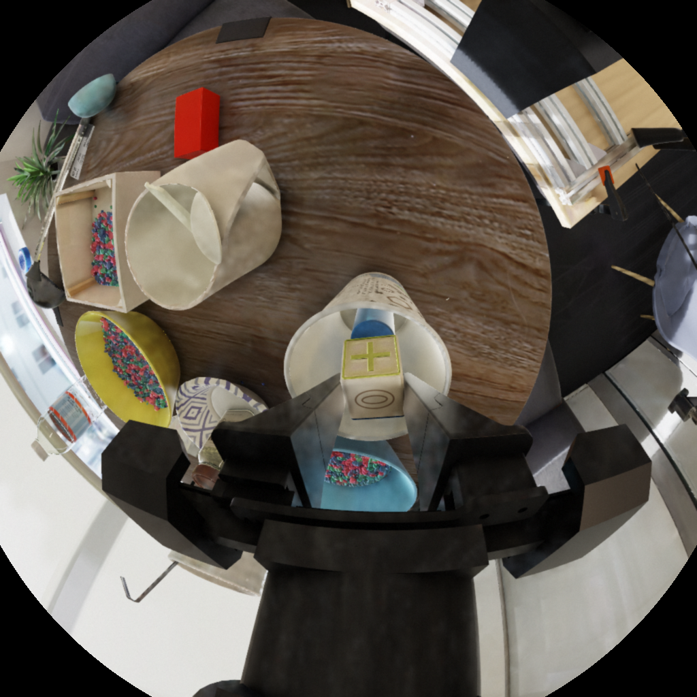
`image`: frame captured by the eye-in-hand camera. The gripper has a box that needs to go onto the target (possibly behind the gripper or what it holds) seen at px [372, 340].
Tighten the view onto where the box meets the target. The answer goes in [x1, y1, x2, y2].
[290, 250, 460, 420]
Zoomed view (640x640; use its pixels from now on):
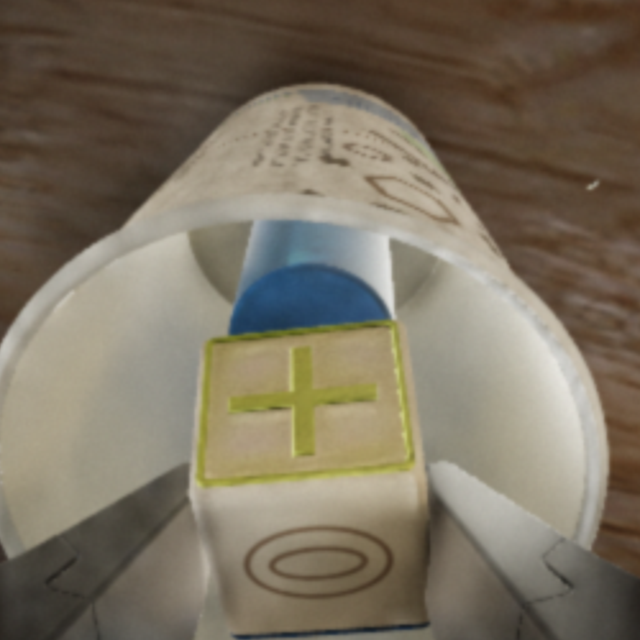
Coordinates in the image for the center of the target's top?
(312, 342)
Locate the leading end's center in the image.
(314, 405)
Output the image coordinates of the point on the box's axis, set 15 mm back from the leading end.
(312, 476)
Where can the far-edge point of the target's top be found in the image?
(306, 415)
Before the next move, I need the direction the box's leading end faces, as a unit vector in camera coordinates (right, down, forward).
[0.08, -0.63, 0.77]
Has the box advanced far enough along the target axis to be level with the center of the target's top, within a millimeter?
No
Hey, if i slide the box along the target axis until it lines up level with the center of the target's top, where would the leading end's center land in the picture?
(320, 319)
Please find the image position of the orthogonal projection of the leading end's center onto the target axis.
(304, 430)
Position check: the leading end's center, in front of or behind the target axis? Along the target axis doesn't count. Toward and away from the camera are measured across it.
In front
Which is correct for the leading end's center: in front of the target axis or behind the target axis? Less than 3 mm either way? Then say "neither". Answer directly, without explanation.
In front
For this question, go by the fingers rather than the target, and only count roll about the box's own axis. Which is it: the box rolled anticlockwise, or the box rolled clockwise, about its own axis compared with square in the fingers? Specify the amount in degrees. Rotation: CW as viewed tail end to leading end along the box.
6° anticlockwise
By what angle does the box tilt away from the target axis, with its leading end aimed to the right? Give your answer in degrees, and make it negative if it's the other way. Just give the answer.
-2
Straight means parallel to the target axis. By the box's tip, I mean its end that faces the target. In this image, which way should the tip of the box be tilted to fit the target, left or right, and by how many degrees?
Right, 2 degrees
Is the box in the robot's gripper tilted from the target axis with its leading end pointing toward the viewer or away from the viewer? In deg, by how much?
10° toward
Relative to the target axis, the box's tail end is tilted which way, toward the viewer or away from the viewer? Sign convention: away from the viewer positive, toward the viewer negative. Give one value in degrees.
10
